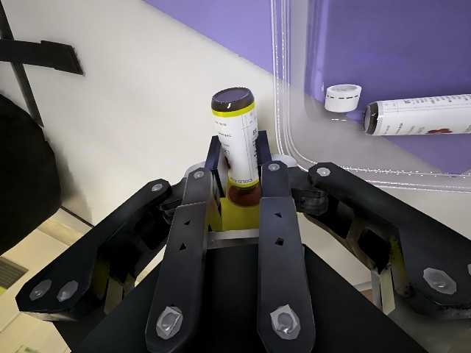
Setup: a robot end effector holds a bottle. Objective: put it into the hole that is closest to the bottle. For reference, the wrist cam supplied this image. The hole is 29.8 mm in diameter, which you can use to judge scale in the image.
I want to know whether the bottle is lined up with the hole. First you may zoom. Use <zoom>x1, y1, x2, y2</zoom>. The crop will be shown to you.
<zoom>180, 60, 400, 280</zoom>
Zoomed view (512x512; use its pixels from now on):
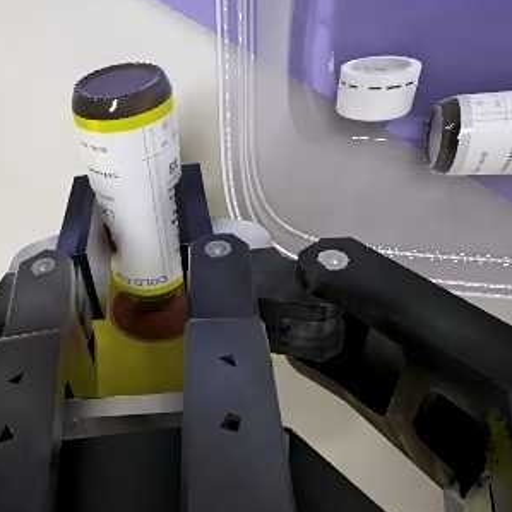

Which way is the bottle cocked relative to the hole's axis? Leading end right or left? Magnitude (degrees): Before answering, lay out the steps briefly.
Leading end at (155,291)
50 mm back along its center line: (132,157)
If it were straight, that would be at (136,148)
The difference has a component of 5.2 px left
At about 3.83 px/mm, that's 5.2 / 3.83 = 1.4 mm
Its tail end leans asin(1.4 / 50) = 2° that way, so its leading end points right
So: Right, 2 degrees

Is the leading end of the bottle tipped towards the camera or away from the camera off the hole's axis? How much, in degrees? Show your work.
Leading end at (155,291)
50 mm back along its center line: (132,157)
If it were straight, that would be at (136,148)
The difference has a component of 7.7 px towards the camera
At about 1.51 px/mm, that's 7.7 / 1.51 = 5.1 mm
Its tail end leans asin(5.1 / 50) = 6° that way, so its leading end points away from the camera
So: Away, 6 degrees

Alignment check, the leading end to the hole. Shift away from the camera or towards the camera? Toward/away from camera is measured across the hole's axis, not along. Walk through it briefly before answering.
Leading end at (155,291), hole at (157,306)
Gap along the axis ≈ 3.2 mm
Pushed straight in, it lands at (156,298)
Its miss has a component of 8.0 px away from the camera
Scale that way ≈ 1.99 px/mm
Offset = 8.0 / 1.99 = 4.0 mm
So: Towards
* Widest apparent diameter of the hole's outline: 90 px
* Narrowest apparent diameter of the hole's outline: 61 px
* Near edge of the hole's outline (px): (161,339)
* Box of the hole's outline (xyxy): [112, 278, 202, 339]
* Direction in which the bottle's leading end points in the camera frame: [0.16, 0.72, 0.68]
